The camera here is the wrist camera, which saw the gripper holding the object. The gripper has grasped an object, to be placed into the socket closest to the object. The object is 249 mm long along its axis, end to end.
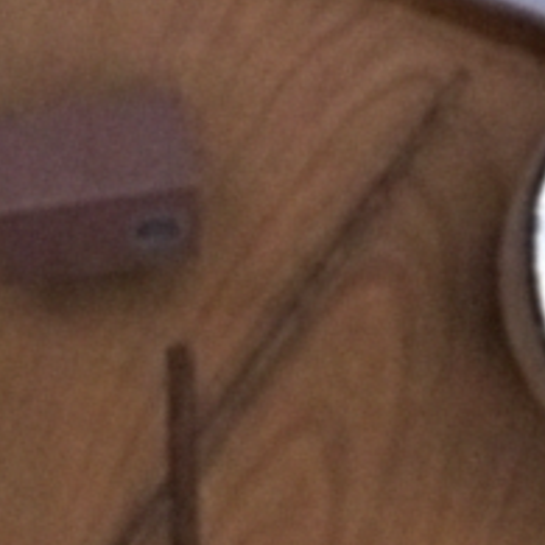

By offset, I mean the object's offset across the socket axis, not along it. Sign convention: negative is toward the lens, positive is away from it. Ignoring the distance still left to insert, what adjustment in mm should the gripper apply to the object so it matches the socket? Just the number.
5.9
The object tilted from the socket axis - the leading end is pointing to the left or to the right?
Right
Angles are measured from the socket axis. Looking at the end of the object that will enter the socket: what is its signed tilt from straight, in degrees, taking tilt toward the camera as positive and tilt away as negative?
-3°
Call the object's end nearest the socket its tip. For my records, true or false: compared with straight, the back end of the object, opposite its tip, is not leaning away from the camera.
True
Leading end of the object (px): [179, 349]
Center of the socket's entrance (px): [157, 230]
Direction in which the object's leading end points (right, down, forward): [-0.02, -0.85, 0.53]
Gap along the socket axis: 35.1 mm
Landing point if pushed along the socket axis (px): [156, 216]
